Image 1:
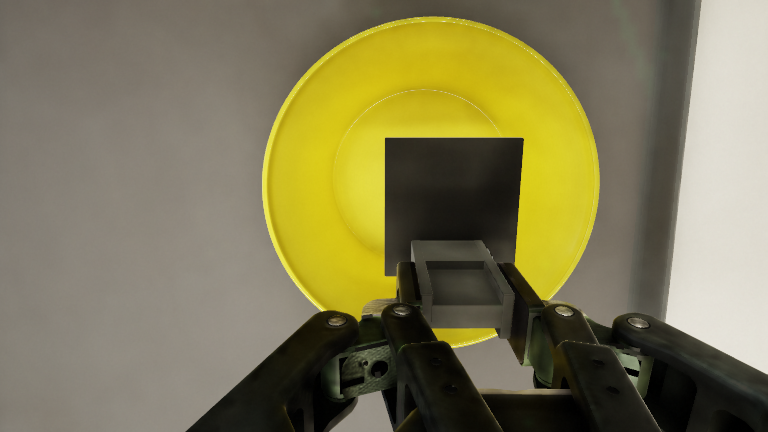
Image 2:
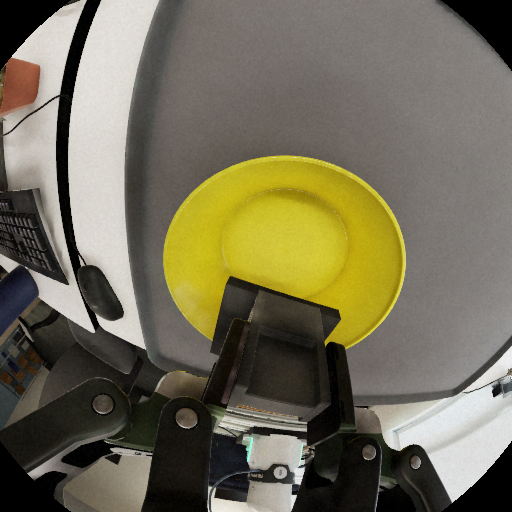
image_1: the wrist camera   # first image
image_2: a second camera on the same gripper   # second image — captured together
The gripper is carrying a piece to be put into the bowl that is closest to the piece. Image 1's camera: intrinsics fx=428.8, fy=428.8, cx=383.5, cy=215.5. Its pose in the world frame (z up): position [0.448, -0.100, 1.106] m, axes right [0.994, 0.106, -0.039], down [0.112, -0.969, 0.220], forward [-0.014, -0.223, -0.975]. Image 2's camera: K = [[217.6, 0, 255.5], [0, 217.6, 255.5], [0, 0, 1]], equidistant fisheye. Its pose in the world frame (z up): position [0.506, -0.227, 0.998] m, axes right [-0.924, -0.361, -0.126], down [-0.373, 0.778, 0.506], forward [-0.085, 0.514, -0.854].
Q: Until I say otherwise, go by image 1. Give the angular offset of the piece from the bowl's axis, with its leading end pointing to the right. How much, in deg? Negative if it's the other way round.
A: -3

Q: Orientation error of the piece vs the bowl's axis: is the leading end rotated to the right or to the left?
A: Left

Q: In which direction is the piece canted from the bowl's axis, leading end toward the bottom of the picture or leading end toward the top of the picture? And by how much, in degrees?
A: Up, 5°

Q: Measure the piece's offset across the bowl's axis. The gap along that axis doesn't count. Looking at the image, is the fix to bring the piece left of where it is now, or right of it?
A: The fix is to bring it left.

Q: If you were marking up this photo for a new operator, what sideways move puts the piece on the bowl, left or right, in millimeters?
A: Left, 7 mm

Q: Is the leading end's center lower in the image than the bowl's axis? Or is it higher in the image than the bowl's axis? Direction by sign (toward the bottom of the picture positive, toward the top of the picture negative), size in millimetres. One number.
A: -3

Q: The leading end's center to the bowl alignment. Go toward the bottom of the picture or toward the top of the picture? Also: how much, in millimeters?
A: Down, 3 mm
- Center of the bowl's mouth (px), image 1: x=427, y=198
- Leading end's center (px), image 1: x=450, y=206
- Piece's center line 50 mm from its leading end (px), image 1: x=473, y=250
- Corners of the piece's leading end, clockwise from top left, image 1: x=384, y=137, x=522, y=137, x=509, y=268, x=384, y=269
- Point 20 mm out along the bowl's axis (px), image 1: x=430, y=205
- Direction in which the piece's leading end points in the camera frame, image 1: [-0.01, -0.31, 0.95]
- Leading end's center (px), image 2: x=267, y=334
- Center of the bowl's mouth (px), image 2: x=283, y=293
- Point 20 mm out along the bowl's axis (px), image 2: x=282, y=313
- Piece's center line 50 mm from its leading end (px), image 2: x=254, y=415
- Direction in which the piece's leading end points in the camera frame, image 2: [0.14, -0.41, 0.90]
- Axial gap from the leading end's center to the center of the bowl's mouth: 37 mm
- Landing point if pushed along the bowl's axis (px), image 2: x=272, y=293
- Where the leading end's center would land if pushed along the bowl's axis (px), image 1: x=442, y=192

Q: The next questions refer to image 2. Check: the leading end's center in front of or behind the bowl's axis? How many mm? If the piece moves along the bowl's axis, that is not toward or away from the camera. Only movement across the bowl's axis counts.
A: Behind, 1 mm

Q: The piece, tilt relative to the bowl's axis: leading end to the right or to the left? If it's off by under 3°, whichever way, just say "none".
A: none

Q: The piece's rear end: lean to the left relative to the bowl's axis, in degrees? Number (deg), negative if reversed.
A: 1

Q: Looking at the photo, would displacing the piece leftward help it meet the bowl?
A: No
